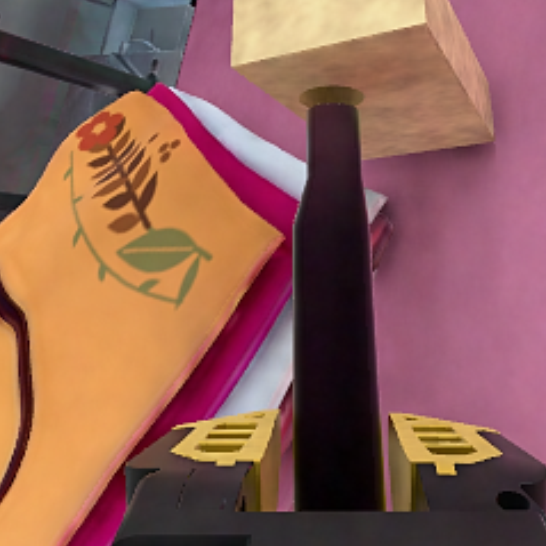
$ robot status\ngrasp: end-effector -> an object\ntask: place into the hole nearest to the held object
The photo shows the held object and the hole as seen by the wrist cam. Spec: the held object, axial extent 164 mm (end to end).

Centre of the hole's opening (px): (331, 98)
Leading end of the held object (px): (332, 110)
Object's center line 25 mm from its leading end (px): (332, 183)
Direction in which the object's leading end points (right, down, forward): [0.01, -0.94, 0.35]

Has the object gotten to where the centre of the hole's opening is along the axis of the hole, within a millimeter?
No
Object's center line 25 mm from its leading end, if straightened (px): (334, 183)
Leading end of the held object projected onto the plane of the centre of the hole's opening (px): (332, 79)

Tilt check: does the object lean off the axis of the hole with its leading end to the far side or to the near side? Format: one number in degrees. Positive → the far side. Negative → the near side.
-0.2

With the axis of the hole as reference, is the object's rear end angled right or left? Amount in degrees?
1.1° left

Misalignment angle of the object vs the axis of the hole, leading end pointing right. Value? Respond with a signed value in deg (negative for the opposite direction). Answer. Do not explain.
1.1

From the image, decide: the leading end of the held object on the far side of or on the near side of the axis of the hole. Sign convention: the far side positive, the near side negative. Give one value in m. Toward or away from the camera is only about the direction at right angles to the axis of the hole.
-0.017

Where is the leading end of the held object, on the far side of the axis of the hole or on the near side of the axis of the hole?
Near side
